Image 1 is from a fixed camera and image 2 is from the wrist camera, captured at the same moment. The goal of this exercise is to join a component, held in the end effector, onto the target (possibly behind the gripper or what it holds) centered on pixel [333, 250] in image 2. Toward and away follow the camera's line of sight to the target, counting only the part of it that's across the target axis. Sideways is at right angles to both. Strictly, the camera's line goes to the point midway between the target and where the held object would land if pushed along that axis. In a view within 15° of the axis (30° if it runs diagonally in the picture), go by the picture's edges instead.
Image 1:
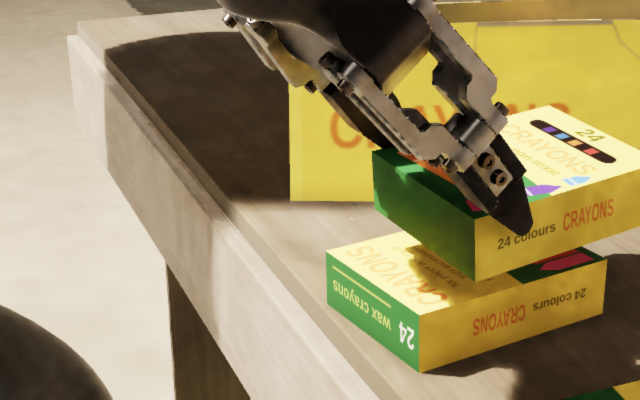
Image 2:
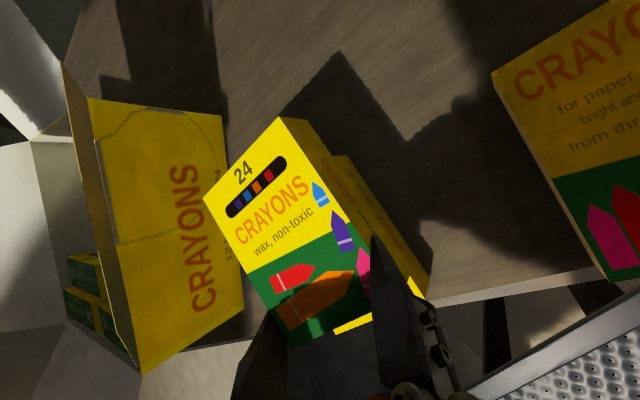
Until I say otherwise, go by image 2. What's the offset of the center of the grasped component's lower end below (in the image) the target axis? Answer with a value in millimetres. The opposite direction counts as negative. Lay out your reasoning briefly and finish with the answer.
Leading end at [311, 224], target at [333, 250]
Gap along the axis ≈ 17.0 mm
Pushed straight on, it lands at [325, 218]
Its miss has a component of 31.6 px toward the top of the picture
Scale that way ≈ 1.6 px/mm
Offset = 31.6 / 1.6 = 19.8 mm
Answer: -19.8
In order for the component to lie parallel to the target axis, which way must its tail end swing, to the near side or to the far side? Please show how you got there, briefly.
If it were straight, the component would be seen about 37° from end-on
It's seen about 31° from end-on
Its tail end leans 37 - 31 = 6° to the near side, so its leading end points to the far side
Answer: far side
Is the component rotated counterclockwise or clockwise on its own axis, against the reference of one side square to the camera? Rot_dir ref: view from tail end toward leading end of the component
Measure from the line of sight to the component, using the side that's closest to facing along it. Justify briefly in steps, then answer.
Across its leading end, its midline runs from [268, 158] to [358, 297]
Square to the camera, that would run from [278, 149] to [344, 302]
So it's rolled about 11° counterclockwise
Answer: counterclockwise
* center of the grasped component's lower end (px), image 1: [515, 214]
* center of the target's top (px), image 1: [465, 255]
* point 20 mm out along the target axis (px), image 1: [467, 210]
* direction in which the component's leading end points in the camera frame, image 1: [0.00, 0.89, 0.46]
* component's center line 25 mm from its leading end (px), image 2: [286, 234]
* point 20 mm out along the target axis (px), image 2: [316, 260]
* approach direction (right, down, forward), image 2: [0.53, -0.14, 0.84]
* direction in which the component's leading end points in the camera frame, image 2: [0.45, -0.13, 0.89]
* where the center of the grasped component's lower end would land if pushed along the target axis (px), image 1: [512, 251]
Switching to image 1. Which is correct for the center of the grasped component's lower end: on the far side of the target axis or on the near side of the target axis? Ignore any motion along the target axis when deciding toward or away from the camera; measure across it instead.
far side
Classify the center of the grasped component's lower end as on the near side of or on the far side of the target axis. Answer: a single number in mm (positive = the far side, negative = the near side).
6.2
